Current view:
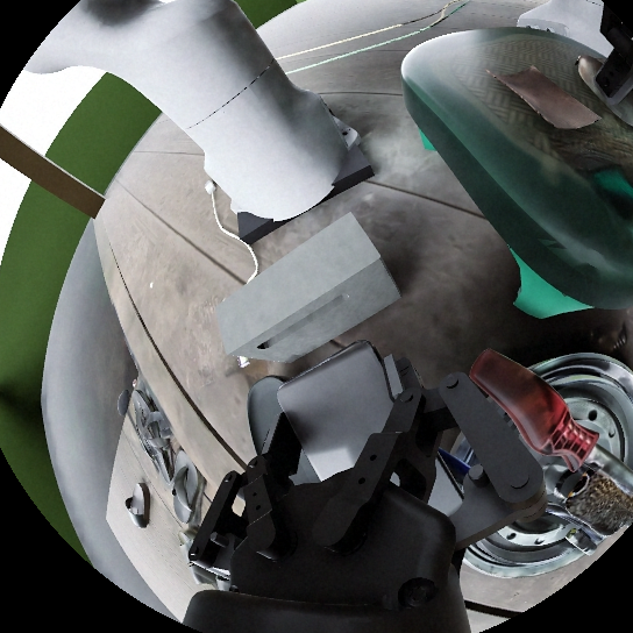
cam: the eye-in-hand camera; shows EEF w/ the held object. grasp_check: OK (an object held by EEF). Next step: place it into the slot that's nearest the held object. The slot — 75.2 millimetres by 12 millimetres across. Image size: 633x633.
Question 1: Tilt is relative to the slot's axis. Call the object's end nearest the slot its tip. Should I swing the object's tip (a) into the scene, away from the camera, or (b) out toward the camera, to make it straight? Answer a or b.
a
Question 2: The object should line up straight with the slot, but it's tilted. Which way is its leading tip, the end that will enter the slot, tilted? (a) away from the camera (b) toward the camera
b
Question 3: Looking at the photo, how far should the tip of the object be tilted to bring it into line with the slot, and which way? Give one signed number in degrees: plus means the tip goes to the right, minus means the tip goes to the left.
3°
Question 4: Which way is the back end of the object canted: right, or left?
It's canted right.
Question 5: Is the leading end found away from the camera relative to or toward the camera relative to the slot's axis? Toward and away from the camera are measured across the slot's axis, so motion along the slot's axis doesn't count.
toward
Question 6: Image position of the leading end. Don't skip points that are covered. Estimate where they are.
[317, 364]
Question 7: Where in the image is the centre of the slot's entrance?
[300, 324]
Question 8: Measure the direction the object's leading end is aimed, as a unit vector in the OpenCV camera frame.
[-0.47, -0.78, 0.41]
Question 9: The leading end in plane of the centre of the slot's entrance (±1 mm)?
no
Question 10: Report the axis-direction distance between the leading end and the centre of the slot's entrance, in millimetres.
31.7 mm
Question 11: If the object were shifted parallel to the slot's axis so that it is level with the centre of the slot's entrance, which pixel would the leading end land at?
[298, 320]
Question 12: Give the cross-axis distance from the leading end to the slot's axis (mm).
7.4 mm
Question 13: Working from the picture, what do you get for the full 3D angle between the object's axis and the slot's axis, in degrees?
4°
